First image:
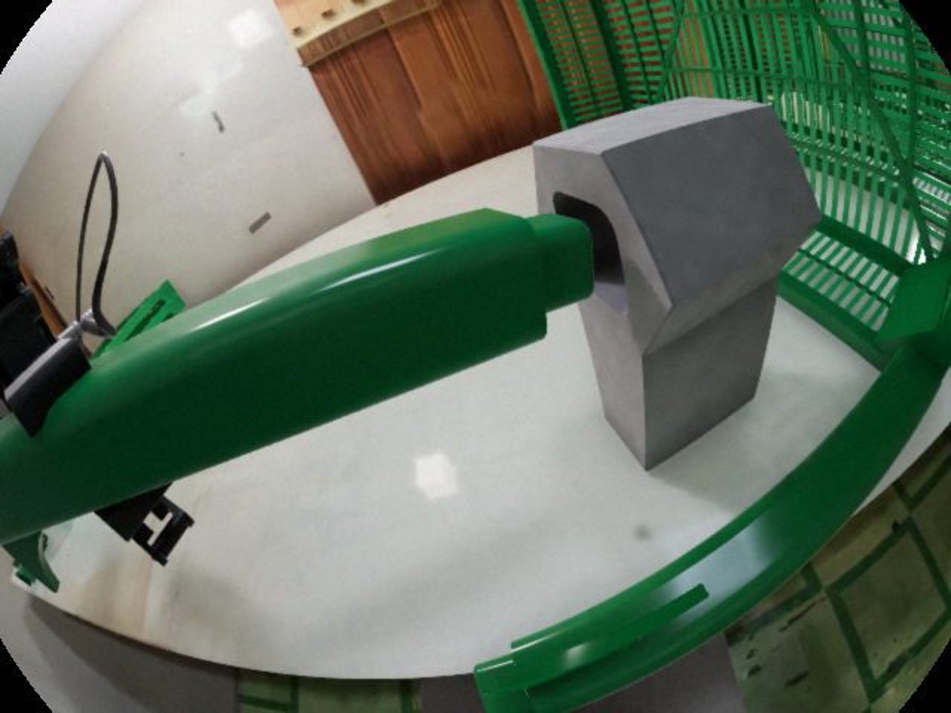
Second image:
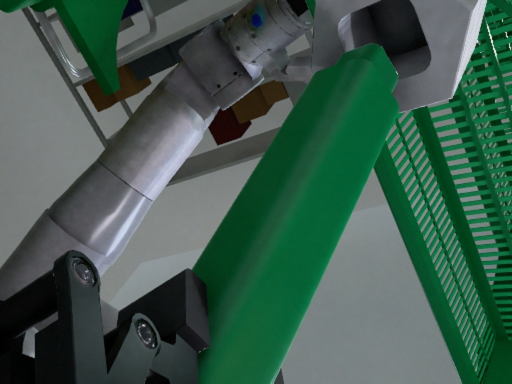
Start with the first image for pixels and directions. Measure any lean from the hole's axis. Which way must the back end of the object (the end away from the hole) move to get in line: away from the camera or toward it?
Away from the camera
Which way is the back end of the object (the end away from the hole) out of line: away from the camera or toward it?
Toward it
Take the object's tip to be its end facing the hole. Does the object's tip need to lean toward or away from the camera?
It needs to lean toward the camera.
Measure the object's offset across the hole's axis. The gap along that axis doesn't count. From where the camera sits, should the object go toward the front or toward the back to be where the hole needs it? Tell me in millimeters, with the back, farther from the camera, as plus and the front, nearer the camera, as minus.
+5.9 mm
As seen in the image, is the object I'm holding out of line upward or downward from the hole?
upward
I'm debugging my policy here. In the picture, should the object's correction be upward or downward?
Downward
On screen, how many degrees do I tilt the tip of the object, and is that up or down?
7°, up
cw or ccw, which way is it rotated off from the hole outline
ccw
